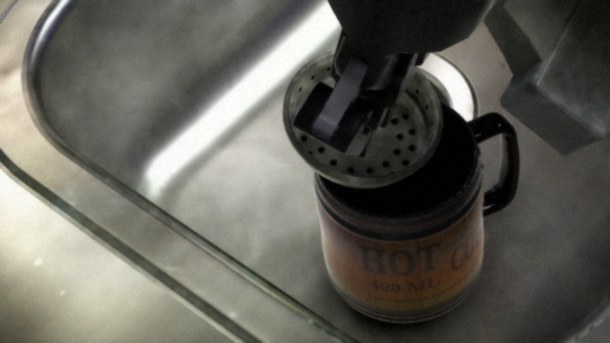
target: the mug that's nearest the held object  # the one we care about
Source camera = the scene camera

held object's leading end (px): [358, 136]
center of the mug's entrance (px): [396, 153]
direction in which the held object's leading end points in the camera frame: [-0.07, 0.51, 0.86]
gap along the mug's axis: 10.3 mm
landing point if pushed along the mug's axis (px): [359, 148]

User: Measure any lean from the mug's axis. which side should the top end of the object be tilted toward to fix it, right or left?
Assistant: left

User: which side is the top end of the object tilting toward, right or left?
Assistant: right

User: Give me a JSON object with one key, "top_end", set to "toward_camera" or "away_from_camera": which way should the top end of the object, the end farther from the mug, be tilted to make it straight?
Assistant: {"top_end": "away_from_camera"}

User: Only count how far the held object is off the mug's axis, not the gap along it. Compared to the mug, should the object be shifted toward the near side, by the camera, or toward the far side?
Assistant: Toward the near side, 5.9 mm.

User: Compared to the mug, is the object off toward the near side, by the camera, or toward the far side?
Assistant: Toward the far side, 5.9 mm.
